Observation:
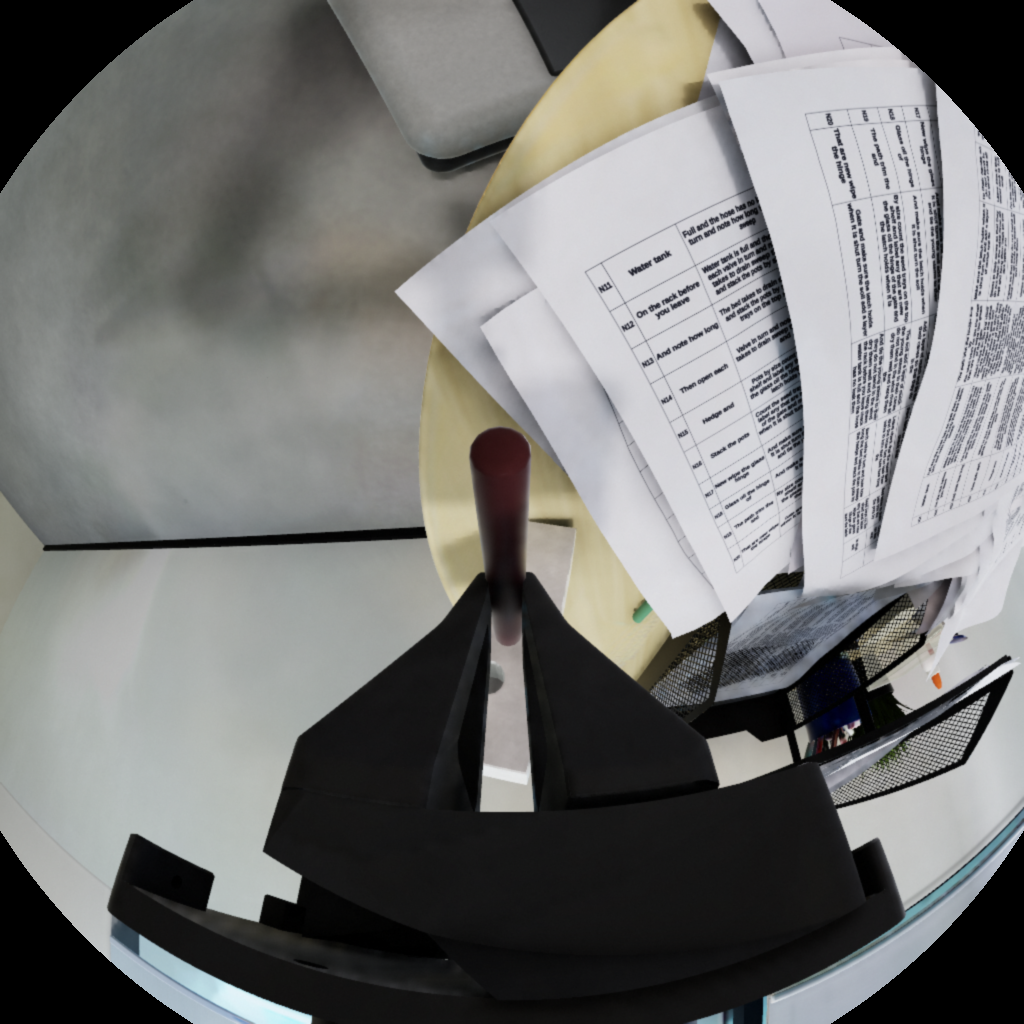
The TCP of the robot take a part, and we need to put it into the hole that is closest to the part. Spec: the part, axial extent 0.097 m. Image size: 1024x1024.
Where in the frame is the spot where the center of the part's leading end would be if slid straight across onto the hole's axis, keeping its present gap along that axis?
(484, 660)
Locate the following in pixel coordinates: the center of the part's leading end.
(508, 632)
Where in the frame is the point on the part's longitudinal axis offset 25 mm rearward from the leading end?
(507, 607)
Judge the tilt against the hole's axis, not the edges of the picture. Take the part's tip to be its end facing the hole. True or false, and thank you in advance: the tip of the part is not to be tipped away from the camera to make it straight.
True
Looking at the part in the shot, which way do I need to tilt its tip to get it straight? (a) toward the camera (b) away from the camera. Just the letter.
a
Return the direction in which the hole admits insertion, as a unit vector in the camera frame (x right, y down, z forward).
[0.03, 0.69, 0.72]
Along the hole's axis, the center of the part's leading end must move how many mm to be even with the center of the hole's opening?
16 mm
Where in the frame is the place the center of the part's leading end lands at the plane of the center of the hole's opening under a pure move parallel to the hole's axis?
(510, 650)
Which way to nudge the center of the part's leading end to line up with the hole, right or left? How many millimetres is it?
10 mm left
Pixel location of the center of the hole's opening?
(487, 677)
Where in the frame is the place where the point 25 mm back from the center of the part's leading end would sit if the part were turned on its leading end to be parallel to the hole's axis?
(505, 596)
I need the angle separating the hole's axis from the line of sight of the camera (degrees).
22
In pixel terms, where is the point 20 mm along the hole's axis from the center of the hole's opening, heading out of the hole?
(483, 656)
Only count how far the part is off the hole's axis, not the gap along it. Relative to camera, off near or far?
Far
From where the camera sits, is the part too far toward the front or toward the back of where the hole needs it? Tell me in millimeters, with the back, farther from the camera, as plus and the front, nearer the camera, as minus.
+10 mm
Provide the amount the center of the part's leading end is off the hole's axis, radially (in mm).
14
